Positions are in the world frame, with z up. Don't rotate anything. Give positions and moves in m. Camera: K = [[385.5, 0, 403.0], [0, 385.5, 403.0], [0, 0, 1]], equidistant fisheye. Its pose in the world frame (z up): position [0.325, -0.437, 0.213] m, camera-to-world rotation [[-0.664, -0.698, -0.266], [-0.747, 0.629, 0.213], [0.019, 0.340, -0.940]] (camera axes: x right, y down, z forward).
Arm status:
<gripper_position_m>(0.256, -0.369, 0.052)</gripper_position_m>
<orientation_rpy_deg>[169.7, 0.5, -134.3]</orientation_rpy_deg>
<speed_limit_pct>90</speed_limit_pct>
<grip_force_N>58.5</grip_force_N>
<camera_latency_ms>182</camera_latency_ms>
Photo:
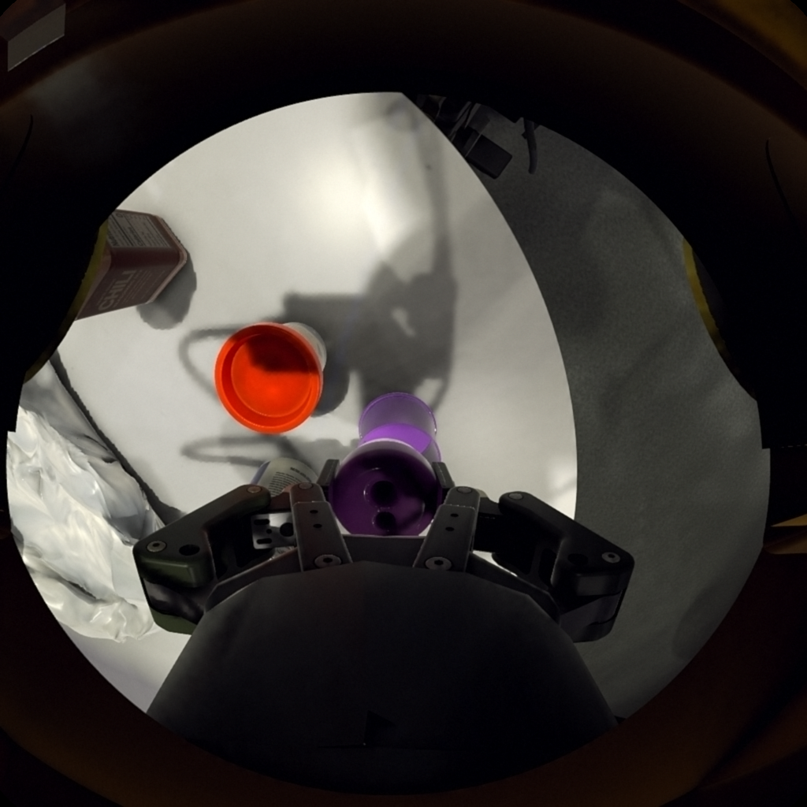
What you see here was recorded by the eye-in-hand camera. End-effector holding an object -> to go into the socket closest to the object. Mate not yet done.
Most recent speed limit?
90%
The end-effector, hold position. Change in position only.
(0.000, 0.000, 0.000)
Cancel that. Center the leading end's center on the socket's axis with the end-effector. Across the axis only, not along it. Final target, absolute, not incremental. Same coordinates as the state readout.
(0.253, -0.374, 0.052)
